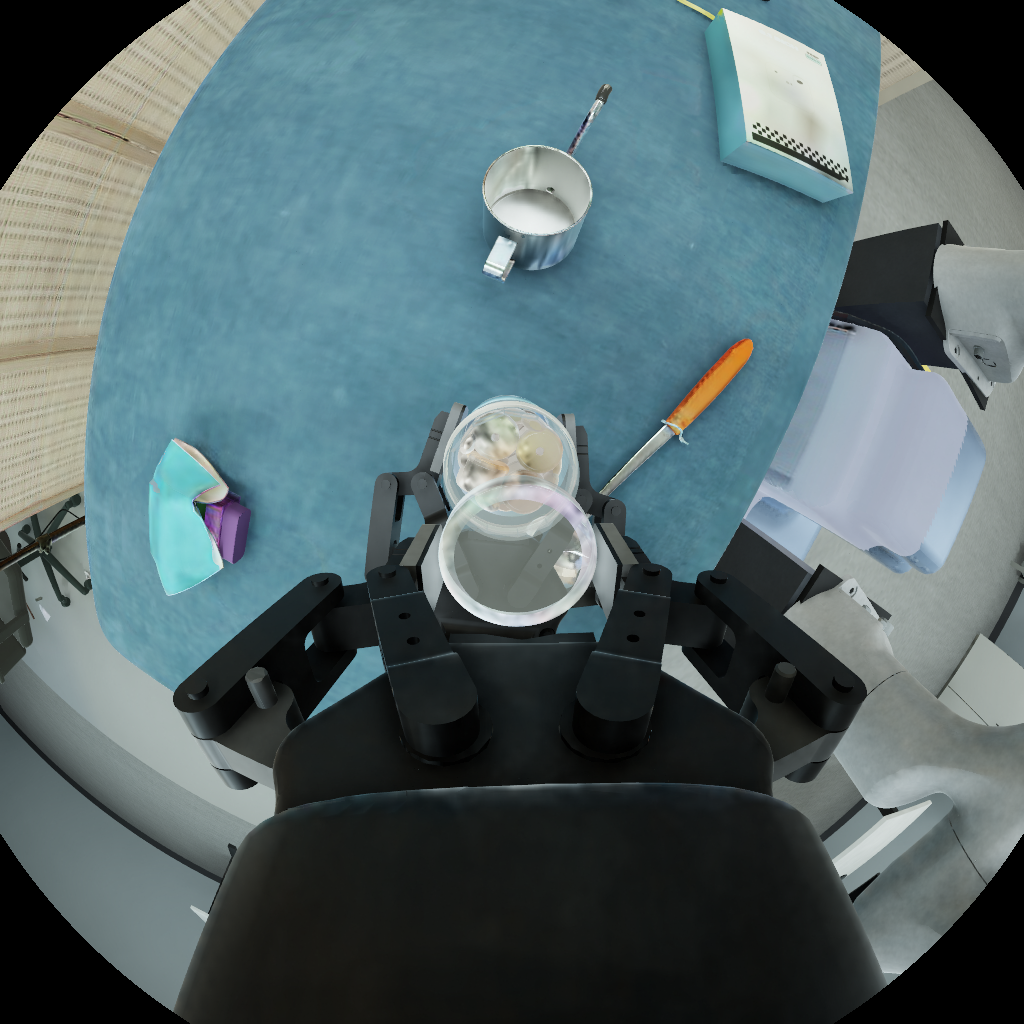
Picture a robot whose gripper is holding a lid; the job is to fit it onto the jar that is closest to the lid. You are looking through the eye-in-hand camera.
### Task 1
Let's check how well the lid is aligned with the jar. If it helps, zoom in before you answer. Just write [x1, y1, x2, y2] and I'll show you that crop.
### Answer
[310, 340, 730, 760]
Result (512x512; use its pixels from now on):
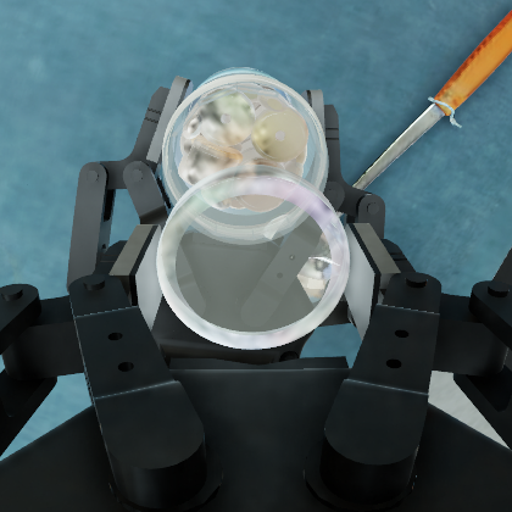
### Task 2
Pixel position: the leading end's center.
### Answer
(253, 254)
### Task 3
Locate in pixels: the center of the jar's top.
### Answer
(247, 166)
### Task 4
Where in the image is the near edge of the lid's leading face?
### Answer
(246, 164)
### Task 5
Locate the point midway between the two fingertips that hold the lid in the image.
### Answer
(253, 257)
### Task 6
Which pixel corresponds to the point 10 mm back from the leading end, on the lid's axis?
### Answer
(254, 268)
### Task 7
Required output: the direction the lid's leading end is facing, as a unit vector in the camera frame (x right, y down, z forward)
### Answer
[-0.01, -0.32, 0.95]
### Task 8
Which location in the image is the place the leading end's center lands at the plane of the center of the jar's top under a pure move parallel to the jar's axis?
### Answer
(252, 239)
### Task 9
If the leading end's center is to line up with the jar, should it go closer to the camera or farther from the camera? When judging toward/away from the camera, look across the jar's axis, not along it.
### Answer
Closer
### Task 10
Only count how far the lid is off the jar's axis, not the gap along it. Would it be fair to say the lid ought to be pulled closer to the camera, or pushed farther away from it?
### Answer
pulled
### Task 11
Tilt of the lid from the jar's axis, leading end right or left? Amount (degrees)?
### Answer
0.2° right
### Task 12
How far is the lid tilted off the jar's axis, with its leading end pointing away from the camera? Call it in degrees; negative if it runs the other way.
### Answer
0.4
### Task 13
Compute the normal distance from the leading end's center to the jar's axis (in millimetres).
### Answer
24
